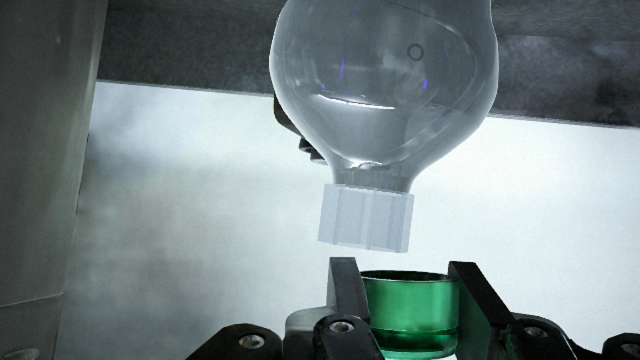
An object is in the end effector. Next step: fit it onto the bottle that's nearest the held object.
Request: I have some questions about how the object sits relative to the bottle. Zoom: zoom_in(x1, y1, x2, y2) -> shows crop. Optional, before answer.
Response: zoom_in(240, 60, 540, 360)
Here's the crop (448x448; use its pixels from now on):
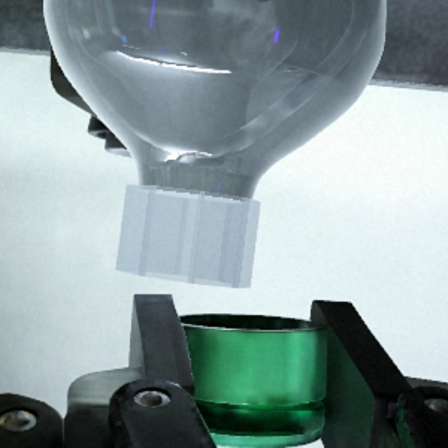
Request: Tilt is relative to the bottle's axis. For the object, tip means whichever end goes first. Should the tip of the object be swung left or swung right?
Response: It should be swung right.
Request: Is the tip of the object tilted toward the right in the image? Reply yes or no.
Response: no
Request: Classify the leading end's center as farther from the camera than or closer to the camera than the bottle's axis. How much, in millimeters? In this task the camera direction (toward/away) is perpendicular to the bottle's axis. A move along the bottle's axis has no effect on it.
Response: Unclear from this view: probably between 14.0 mm closer and 5.0 mm farther. A closer look or another angle would help.
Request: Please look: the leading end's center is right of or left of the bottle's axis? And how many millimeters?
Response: 12.2 mm right
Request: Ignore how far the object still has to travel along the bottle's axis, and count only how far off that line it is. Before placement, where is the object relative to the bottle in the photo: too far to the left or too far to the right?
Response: It's too far to the right.
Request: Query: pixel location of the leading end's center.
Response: (244, 321)
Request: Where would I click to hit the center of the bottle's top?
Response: (182, 279)
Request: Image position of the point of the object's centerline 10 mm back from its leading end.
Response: (243, 375)
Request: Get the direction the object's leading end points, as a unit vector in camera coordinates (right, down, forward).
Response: [0.03, -1.00, 0.06]
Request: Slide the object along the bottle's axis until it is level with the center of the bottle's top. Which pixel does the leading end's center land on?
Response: (248, 287)
